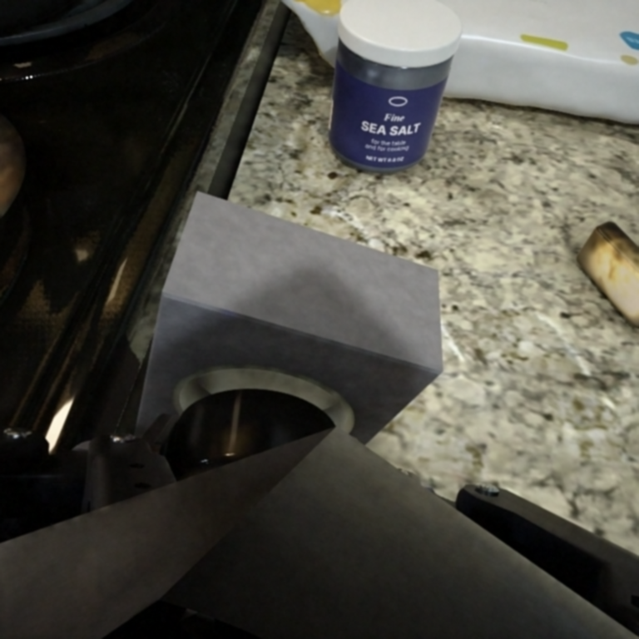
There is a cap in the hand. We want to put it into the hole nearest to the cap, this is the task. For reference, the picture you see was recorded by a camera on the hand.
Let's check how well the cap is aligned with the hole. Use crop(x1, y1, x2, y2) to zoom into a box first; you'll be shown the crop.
crop(100, 260, 450, 610)
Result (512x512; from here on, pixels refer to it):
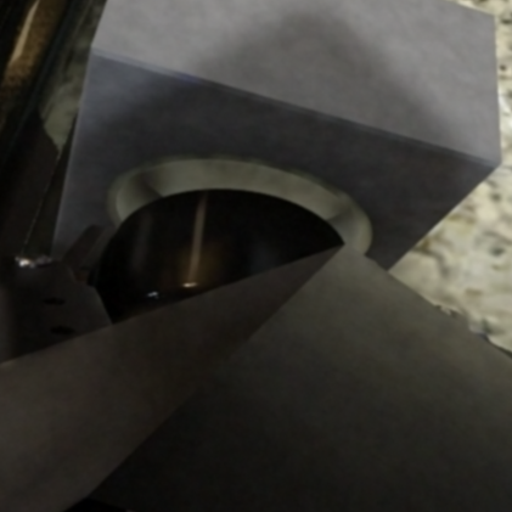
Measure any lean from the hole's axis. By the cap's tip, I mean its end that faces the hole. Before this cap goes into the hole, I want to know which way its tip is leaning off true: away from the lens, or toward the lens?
Away from the lens
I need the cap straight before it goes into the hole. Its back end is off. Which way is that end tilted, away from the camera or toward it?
Toward the camera.
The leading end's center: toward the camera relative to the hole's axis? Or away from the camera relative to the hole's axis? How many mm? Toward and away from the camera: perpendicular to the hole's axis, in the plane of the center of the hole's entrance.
3 mm toward
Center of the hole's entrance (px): (238, 224)
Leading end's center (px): (231, 259)
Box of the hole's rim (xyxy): [116, 159, 360, 277]
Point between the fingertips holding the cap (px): (226, 289)
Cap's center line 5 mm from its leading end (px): (229, 282)
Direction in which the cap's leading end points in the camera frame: [0.01, -0.70, 0.71]
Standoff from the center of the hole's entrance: 9 mm
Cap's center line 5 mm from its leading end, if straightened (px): (227, 283)
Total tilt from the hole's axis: 9 deg
